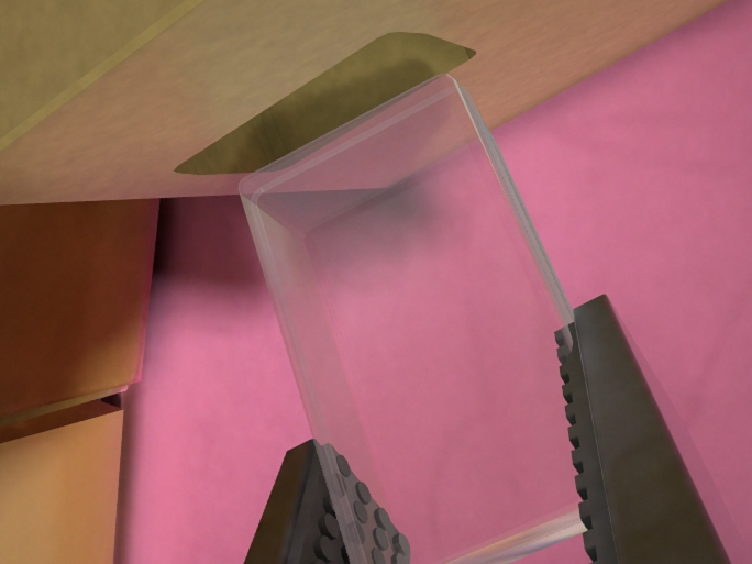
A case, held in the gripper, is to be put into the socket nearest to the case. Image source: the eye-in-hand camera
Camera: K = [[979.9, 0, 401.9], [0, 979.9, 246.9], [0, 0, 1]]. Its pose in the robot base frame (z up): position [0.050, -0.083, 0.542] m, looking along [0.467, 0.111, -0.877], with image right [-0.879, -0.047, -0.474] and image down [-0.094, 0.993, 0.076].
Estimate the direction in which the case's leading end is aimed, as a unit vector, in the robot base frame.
[0.56, -0.77, -0.30]
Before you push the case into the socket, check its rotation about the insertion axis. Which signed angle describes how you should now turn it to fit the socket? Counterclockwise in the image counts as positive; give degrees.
+16°
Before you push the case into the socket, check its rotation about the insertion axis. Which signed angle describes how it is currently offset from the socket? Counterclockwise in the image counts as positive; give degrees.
-16°
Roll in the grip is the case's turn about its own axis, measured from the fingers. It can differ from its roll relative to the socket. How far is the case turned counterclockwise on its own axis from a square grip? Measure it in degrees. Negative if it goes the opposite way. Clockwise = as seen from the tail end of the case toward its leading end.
-5
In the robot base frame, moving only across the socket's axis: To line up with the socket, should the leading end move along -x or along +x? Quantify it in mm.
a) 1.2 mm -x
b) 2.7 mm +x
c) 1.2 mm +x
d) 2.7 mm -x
d
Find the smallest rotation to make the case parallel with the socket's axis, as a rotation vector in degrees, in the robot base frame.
[-15, -8, -7]
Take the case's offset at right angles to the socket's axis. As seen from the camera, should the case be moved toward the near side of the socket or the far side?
near
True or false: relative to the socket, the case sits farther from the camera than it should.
True
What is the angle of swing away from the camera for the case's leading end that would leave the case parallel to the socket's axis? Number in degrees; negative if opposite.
-19
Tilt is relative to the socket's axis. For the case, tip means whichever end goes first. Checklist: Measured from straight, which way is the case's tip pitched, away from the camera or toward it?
The tip is pitched 19° away from the camera.
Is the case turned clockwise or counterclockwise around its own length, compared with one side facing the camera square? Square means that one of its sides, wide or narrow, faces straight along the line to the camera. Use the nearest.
Counterclockwise
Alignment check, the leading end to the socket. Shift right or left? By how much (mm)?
2.9 mm left
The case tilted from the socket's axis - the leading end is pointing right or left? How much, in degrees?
2° right
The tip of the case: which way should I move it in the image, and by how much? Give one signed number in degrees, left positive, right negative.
2°
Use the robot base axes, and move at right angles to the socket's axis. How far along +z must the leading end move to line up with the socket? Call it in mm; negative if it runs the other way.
11.9
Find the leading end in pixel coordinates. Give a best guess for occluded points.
[366, 151]
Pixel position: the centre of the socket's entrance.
[327, 111]
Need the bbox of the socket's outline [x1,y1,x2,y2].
[163, 26, 486, 175]
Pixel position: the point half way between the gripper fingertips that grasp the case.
[481, 450]
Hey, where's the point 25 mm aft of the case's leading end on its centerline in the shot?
[418, 290]
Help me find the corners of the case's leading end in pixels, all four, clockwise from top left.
[228, 176], [448, 59], [493, 128], [297, 228]
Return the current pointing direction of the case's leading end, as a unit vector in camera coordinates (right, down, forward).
[-0.32, -0.84, 0.44]
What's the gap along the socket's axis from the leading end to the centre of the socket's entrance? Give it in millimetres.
4.7 mm
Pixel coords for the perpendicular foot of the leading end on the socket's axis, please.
[340, 141]
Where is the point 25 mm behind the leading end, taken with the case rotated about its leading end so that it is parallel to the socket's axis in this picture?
[429, 300]
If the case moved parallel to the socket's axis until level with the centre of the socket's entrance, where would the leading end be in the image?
[354, 123]
